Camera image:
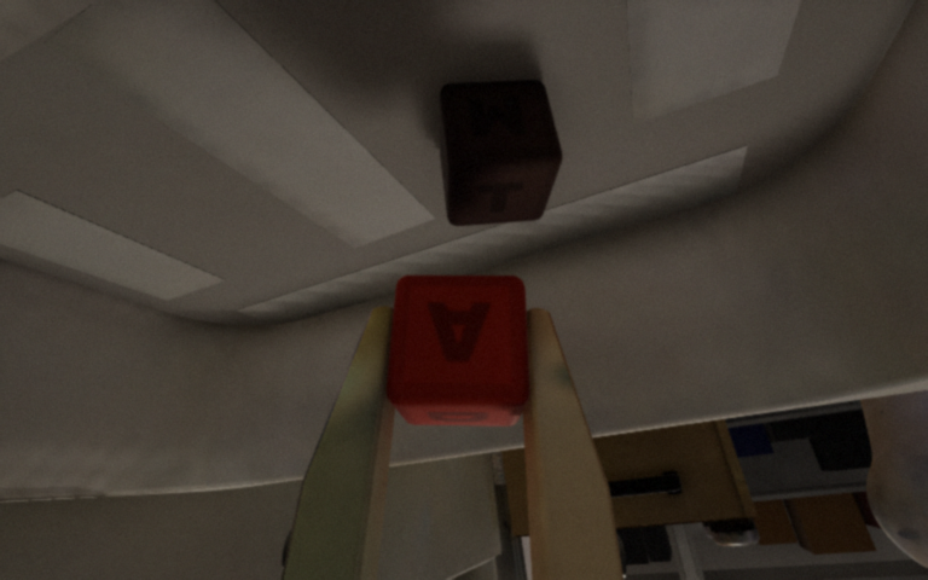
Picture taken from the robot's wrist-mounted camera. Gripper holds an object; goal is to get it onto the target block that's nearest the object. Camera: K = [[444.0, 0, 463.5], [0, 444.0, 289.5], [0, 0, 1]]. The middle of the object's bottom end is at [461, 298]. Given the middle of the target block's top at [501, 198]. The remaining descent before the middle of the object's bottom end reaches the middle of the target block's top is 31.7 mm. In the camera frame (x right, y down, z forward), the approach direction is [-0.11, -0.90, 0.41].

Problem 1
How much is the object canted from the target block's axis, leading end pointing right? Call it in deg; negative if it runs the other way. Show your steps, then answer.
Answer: Leading end at [461, 298]
30 mm back along its center line: [459, 400]
If it were straight, that would be at [474, 400]
The difference has a component of 14.0 px left
At about 3.73 px/mm, that's 14.0 / 3.73 = 3.8 mm
Its rear end leans asin(3.8 / 30) = 7° that way, so its leading end points right
Answer: +7

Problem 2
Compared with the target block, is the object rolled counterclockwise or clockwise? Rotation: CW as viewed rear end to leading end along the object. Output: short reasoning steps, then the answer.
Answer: Across its leading end, its midline runs from [406, 297] to [517, 298]
Matched to the target block, that would run from [406, 296] to [517, 300]
So it's rolled about 4° counterclockwise
Answer: Counterclockwise

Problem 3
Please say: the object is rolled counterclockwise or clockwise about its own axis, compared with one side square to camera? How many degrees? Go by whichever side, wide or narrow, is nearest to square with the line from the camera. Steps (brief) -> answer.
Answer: Across its leading end, its midline runs from [406, 297] to [517, 298]
Square to the camera, that would run from [406, 296] to [517, 299]
So it's rolled about 2° counterclockwise
Answer: Counterclockwise, 2 degrees

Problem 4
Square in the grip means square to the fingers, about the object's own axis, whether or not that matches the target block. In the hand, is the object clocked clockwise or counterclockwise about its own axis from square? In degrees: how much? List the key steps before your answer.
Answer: Across its leading end, its midline runs from [406, 297] to [517, 298]
Square in the fingers, that would run from [406, 297] to [517, 299]
So it's rolled about 1° counterclockwise
Answer: Counterclockwise, 1 degree

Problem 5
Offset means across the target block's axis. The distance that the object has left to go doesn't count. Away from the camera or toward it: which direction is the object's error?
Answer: Away from the camera.

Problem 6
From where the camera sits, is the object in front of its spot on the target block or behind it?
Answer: behind

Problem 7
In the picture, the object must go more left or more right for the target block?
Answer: More right

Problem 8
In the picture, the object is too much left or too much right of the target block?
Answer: Too much left
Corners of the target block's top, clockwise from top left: [452, 167], [563, 160], [541, 222], [450, 229]
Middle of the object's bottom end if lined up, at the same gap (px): [517, 287]
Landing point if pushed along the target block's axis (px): [451, 209]
